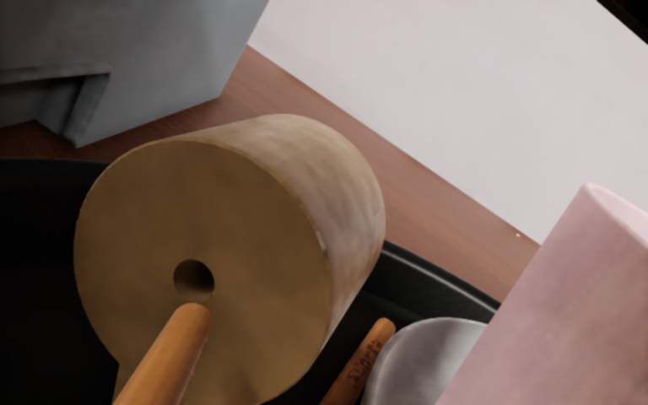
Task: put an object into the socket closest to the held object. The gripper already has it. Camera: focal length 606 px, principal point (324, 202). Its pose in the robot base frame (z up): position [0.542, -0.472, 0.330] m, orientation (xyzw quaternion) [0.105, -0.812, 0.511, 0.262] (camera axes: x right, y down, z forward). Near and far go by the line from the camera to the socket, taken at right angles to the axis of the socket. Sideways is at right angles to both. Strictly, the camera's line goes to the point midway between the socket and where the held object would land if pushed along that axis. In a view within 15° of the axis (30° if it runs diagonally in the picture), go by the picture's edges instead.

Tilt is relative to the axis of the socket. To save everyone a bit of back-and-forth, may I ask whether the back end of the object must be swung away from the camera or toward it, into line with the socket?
Away
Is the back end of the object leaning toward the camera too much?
Yes
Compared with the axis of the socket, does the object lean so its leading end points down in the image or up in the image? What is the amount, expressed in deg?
up, 10°
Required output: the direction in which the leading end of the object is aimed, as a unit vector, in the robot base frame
[-0.22, -0.96, -0.15]
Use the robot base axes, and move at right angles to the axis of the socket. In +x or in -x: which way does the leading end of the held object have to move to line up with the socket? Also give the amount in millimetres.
+x, 4.9 mm
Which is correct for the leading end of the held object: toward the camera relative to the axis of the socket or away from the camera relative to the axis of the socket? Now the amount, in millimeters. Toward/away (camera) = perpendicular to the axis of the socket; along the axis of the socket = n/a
toward, 4.0 mm
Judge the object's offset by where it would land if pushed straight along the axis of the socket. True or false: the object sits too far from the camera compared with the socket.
False
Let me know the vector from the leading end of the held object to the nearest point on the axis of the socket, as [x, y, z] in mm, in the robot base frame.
[4.9, -2.4, -2.5]
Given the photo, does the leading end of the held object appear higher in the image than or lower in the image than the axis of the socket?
lower
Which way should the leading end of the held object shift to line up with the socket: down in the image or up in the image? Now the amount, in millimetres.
up, 4.4 mm
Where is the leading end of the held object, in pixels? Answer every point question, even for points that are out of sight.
(193, 318)
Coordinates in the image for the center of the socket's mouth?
(193, 281)
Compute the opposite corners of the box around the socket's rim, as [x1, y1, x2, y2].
[173, 259, 214, 302]
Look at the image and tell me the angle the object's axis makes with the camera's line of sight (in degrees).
27°
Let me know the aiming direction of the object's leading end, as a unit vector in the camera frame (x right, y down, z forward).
[0.01, -0.22, 0.97]
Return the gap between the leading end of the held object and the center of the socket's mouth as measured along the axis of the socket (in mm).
11.1 mm
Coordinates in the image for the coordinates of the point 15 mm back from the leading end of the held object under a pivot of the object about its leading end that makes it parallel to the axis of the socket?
(132, 368)
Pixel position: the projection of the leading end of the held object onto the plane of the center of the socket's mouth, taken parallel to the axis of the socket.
(227, 290)
